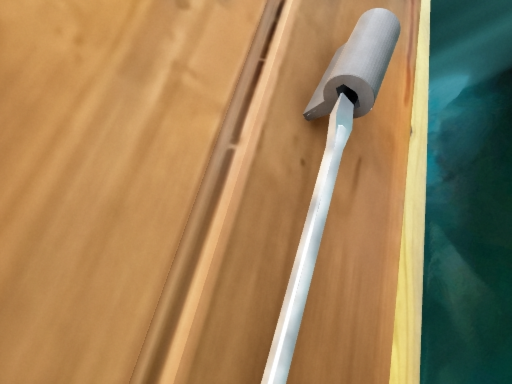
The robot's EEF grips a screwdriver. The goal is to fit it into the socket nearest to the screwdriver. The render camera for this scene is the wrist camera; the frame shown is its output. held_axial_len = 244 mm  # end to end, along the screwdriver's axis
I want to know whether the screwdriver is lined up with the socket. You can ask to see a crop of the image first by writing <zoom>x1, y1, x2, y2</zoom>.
<zoom>280, 60, 380, 160</zoom>
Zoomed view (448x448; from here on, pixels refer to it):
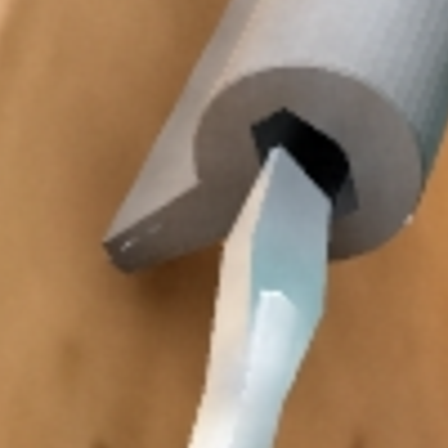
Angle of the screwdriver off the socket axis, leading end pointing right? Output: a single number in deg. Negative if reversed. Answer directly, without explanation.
-7
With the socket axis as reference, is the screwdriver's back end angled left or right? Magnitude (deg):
7 degrees right
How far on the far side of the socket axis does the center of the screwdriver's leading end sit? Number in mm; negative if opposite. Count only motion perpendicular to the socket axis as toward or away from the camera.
-0.7
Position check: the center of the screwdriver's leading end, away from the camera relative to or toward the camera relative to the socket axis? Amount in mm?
0.7 mm toward
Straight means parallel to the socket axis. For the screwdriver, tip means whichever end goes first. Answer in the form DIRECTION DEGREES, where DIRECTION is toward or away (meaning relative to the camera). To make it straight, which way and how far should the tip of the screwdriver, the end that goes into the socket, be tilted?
away 7
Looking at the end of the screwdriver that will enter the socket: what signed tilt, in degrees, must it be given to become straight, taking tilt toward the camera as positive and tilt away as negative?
-7°
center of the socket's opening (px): (305, 167)
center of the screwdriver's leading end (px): (300, 175)
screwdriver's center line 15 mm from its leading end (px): (267, 305)
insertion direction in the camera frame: [0.37, -0.69, 0.62]
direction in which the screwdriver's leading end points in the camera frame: [0.29, -0.80, 0.53]
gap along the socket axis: 2.1 mm
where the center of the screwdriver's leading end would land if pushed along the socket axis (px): (307, 161)
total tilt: 9 degrees
